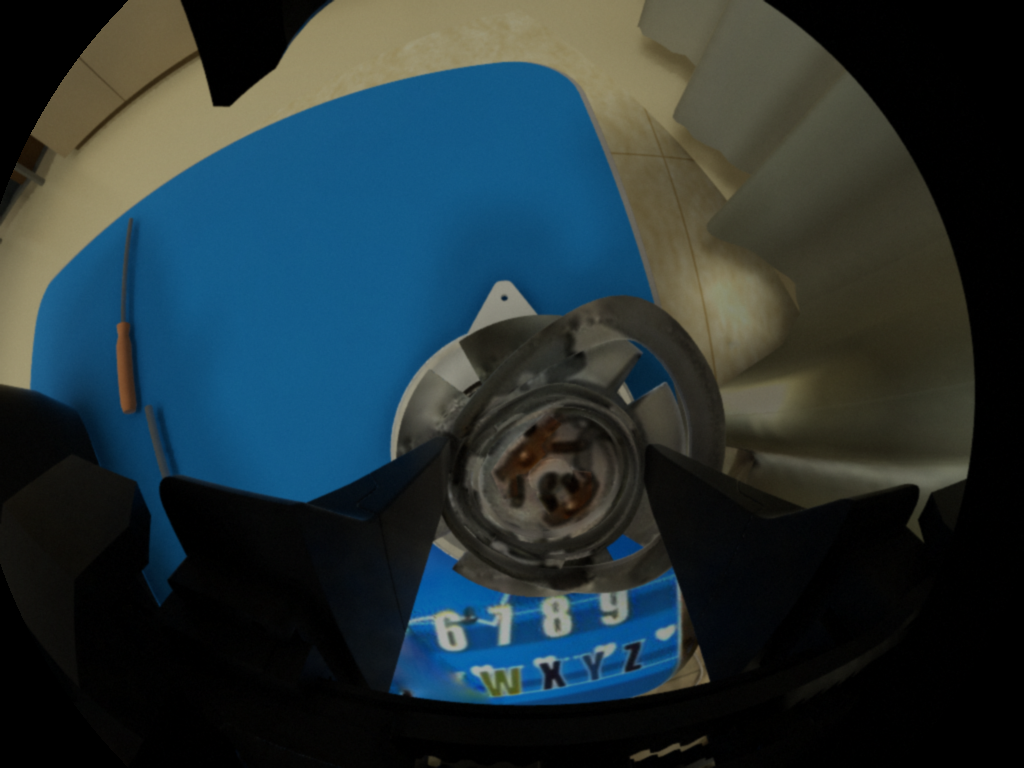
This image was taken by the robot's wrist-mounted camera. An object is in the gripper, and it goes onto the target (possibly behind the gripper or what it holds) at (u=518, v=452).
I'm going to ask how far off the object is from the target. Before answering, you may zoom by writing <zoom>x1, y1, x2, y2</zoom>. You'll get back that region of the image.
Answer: <zoom>230, 140, 770, 680</zoom>
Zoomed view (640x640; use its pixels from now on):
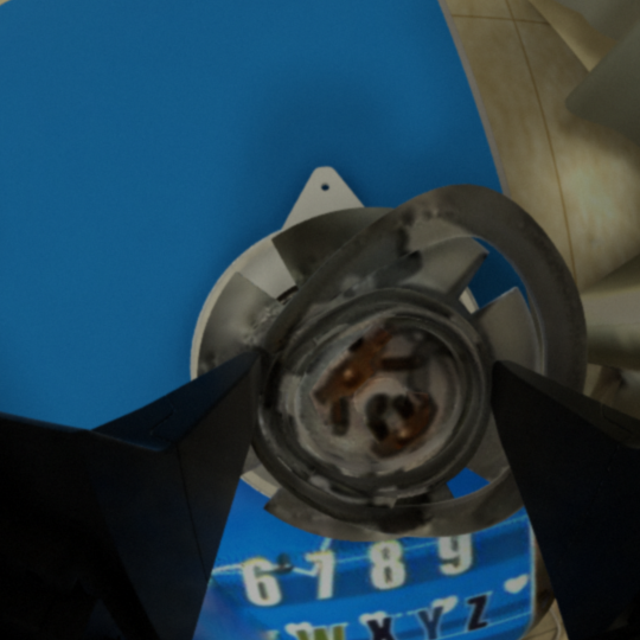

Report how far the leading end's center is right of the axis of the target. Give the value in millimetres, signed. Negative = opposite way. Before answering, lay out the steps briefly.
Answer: Leading end at [374, 387], target at [341, 370]
Gap along the axis ≈ 27.8 mm
Pushed straight on, it lands at [366, 378]
Its miss has a component of 25.5 px right
Scale that way ≈ 2.92 px/mm
Offset = 25.5 / 2.92 = 8.7 mm
Answer: 8.7

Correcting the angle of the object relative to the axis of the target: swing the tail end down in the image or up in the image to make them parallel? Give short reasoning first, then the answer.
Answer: Leading end at [374, 387]
10 mm back along its center line: [377, 397]
If it were straight, that would be at [377, 392]
The difference has a component of 4.9 px down in the image
At about 3.81 px/mm, that's 4.9 / 3.81 = 1.3 mm
Its tail end leans asin(1.3 / 10) = 7° that way, so its leading end points up in the image
Answer: up

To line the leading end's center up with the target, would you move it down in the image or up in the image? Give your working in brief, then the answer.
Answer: Leading end at [374, 387], target at [341, 370]
Gap along the axis ≈ 27.8 mm
Pushed straight on, it lands at [366, 378]
Its miss has a component of 8.6 px down in the image
Scale that way ≈ 2.9 px/mm
Offset = 8.6 / 2.9 = 3.0 mm
Answer: up

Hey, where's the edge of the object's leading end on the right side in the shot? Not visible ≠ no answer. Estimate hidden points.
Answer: [537, 380]

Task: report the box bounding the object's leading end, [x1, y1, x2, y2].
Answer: [199, 209, 537, 538]

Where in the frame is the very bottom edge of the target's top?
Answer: [341, 516]

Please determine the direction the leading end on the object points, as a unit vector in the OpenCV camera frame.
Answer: [-0.01, -0.02, 1.00]

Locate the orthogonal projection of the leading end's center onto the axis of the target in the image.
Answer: [343, 377]
